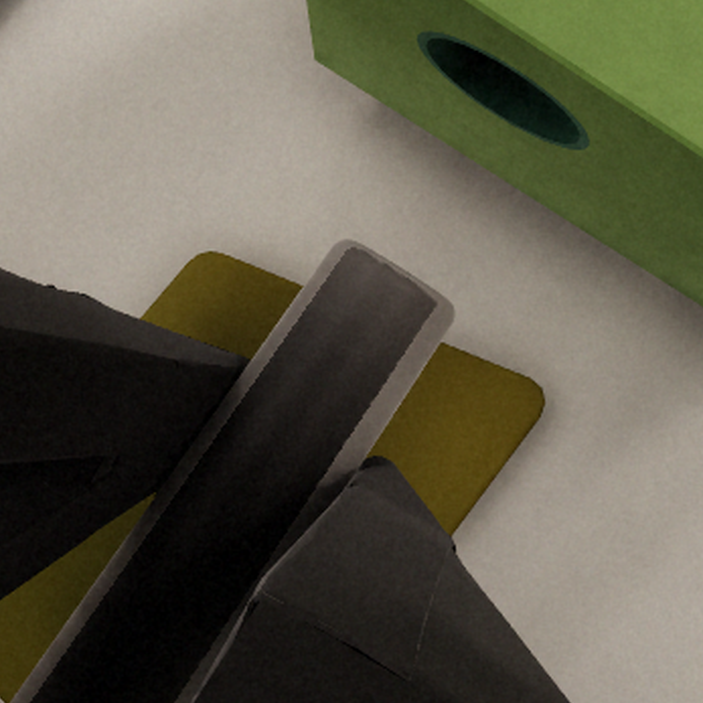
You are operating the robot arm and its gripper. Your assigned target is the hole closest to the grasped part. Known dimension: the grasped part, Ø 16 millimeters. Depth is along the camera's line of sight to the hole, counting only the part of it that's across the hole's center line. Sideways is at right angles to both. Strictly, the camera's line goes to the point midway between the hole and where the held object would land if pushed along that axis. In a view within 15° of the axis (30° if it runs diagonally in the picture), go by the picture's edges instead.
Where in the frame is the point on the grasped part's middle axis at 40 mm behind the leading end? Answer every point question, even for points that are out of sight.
[177, 601]
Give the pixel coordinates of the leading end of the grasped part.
[402, 270]
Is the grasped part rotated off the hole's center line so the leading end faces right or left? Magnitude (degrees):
0 degrees
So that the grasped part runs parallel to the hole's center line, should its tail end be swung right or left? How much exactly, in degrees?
0 degrees
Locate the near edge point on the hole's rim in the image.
[516, 72]
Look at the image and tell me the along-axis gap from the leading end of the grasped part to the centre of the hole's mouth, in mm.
23.6 mm
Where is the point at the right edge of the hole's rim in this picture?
[578, 142]
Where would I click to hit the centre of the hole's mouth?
[503, 93]
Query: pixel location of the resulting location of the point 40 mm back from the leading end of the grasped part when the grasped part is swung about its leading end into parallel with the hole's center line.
[178, 606]
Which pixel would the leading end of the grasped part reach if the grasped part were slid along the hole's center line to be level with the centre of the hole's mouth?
[514, 103]
